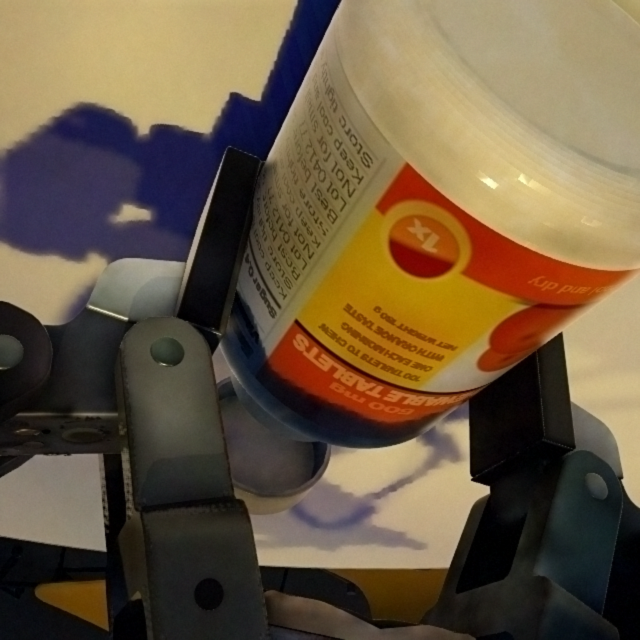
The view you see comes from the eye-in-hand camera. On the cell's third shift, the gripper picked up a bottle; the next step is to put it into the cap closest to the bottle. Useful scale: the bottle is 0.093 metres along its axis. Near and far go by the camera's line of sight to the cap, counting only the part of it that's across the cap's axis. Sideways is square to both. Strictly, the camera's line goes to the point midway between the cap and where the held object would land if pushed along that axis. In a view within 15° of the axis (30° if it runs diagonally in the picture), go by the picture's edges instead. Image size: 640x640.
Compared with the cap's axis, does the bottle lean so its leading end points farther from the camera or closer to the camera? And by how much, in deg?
farther, 5.7°
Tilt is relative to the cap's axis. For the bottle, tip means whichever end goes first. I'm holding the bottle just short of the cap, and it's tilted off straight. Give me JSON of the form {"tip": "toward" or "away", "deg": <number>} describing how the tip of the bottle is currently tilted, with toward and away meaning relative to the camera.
{"tip": "away", "deg": 5.7}
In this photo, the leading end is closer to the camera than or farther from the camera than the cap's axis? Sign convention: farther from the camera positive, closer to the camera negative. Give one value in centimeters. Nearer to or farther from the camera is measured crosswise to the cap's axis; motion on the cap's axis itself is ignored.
-0.45
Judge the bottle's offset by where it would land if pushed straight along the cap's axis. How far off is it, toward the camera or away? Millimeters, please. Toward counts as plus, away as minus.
+4.5 mm
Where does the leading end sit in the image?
(299, 372)
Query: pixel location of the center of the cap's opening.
(266, 430)
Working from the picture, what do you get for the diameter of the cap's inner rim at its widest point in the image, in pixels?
132 px
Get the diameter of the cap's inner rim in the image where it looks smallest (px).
110 px
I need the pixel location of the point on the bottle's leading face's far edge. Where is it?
(329, 325)
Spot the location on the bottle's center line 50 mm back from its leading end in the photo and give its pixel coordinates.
(403, 246)
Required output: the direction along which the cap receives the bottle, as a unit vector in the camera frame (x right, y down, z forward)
[-0.37, 0.62, 0.70]
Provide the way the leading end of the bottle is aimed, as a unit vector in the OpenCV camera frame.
[-0.39, 0.51, 0.76]
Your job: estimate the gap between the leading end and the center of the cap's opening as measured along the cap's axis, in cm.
3.36 cm
